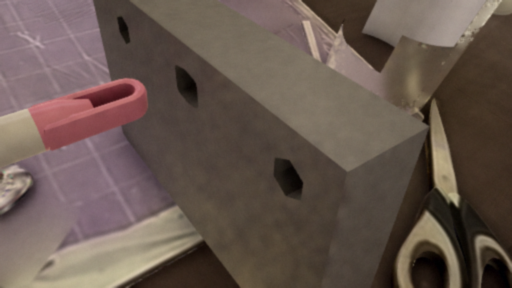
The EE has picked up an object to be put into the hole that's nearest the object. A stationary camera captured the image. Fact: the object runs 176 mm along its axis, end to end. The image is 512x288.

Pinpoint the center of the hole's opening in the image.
(186, 86)
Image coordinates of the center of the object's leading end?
(145, 93)
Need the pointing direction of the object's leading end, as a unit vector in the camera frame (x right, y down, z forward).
[0.80, -0.37, 0.47]
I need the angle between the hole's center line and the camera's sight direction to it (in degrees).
68°
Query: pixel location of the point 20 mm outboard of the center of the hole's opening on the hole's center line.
(130, 105)
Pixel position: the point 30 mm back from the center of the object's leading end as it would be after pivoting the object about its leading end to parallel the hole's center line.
(47, 125)
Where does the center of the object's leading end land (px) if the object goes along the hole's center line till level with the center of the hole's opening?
(185, 80)
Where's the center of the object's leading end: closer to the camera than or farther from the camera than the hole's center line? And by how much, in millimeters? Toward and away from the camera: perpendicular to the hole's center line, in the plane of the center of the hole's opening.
closer, 0.7 mm
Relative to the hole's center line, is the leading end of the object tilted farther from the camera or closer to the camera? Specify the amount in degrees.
0°
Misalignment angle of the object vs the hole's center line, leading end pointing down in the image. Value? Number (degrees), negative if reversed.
0
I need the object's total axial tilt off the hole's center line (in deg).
0°
